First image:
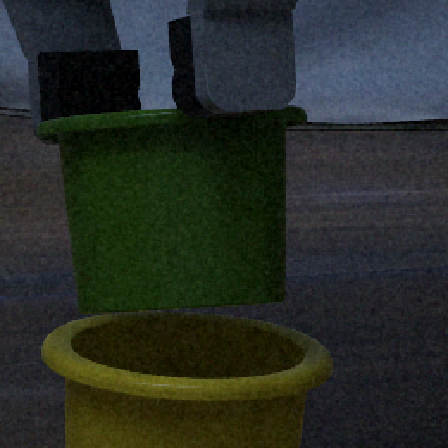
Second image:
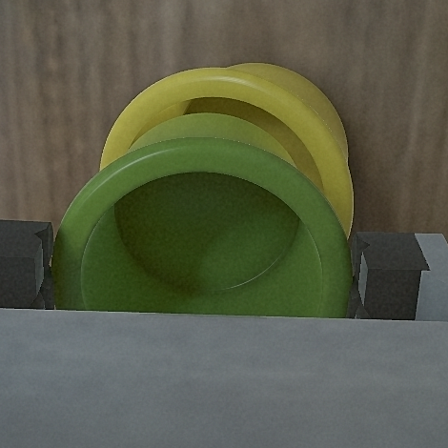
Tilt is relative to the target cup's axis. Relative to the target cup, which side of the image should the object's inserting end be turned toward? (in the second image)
Right
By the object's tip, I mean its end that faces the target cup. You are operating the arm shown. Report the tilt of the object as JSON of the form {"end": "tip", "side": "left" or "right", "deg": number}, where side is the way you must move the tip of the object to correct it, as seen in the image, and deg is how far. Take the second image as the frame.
{"end": "tip", "side": "right", "deg": 15}
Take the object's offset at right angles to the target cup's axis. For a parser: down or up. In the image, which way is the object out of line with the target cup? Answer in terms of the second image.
up
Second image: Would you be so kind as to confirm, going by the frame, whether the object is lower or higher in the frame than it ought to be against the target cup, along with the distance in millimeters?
Higher, 2 mm
